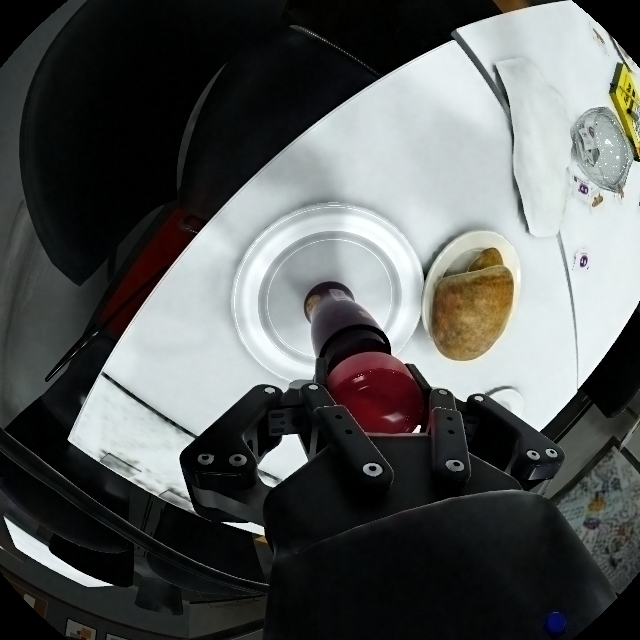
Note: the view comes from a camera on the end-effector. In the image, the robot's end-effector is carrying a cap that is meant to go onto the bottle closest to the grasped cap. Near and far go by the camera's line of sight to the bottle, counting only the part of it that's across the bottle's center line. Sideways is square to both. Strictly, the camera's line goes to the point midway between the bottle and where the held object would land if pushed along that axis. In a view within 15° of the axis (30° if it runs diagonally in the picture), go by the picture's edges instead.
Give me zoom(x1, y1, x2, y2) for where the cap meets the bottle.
zoom(280, 300, 440, 460)
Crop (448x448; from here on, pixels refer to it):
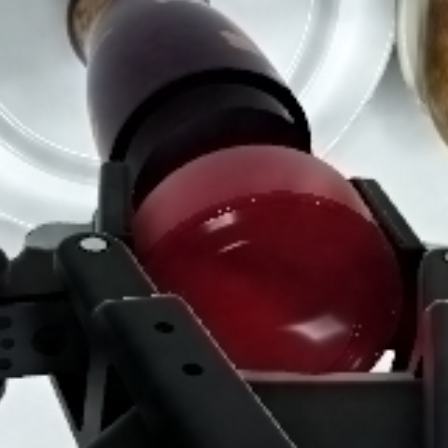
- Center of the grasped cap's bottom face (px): x=249, y=260
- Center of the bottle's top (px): x=226, y=191
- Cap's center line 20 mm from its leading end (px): x=265, y=318
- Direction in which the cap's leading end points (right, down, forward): [0.02, -0.27, 0.96]
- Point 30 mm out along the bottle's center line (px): x=269, y=278

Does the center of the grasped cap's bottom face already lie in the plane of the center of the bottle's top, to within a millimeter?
No
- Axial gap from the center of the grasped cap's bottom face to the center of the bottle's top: 23.7 mm
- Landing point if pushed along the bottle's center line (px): x=217, y=193

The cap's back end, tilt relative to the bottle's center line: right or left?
Left

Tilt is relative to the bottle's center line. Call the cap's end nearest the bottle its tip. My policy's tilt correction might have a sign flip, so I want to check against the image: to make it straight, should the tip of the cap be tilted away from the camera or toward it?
The tip should be tilted toward the camera.

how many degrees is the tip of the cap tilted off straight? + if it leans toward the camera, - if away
-12°

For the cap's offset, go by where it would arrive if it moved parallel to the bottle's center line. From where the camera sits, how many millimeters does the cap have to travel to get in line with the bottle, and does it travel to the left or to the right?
2.1 mm, to the right
